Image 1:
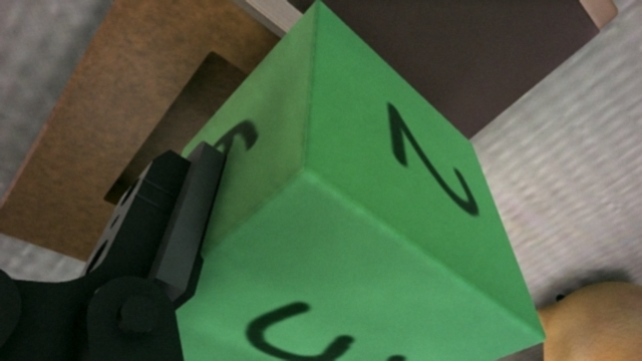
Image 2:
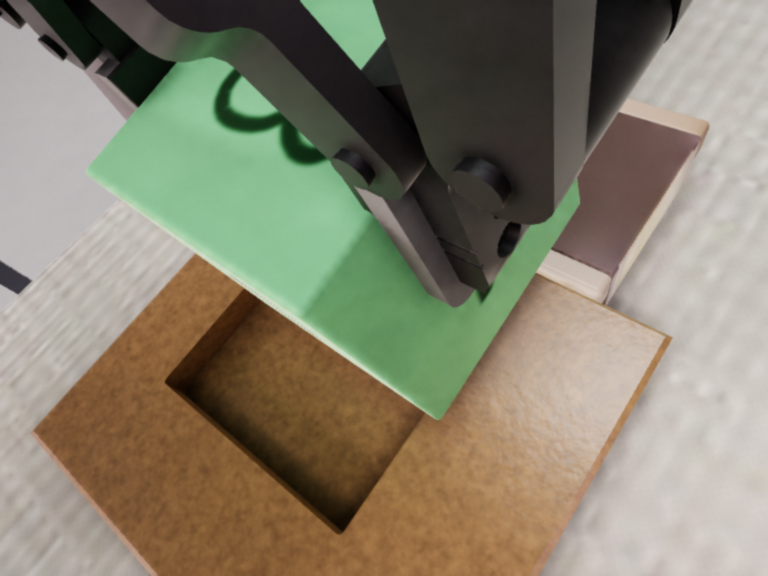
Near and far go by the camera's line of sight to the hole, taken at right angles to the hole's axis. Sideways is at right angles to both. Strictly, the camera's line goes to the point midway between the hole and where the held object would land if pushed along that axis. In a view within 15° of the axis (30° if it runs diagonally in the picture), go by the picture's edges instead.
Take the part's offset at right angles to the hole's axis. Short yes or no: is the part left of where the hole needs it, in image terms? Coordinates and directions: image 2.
No

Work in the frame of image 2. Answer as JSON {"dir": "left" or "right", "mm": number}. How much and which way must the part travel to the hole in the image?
{"dir": "left", "mm": 33.2}

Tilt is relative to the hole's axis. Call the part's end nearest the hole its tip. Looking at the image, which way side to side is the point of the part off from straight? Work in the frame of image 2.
Right

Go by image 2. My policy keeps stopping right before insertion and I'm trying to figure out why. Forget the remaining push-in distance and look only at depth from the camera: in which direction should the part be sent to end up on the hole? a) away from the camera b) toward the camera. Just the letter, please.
b

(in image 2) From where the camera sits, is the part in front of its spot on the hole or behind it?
behind
